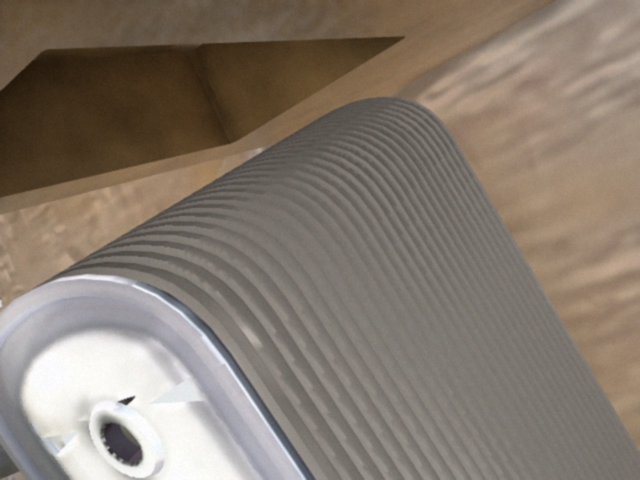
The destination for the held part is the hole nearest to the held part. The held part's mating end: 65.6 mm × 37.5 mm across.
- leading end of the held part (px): (212, 181)
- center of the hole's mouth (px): (180, 116)
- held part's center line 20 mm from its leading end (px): (294, 307)
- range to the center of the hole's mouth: 9.5 cm
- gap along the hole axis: 10.0 mm
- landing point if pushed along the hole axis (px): (179, 111)
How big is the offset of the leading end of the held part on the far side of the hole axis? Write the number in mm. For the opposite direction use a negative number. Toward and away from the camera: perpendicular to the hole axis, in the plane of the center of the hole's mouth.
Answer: -2.8
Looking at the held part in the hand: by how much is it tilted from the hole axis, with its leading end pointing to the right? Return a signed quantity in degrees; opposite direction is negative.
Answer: -8
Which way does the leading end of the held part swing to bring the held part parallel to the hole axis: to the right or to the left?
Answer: right
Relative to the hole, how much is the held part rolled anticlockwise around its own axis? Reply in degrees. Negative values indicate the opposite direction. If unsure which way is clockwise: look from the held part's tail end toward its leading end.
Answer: 1
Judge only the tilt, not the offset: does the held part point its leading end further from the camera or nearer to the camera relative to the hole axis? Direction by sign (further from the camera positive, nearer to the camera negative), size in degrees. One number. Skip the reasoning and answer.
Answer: -5
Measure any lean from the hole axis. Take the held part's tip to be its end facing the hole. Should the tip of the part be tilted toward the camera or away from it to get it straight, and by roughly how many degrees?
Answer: Away from the camera, 5°
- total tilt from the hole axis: 10°
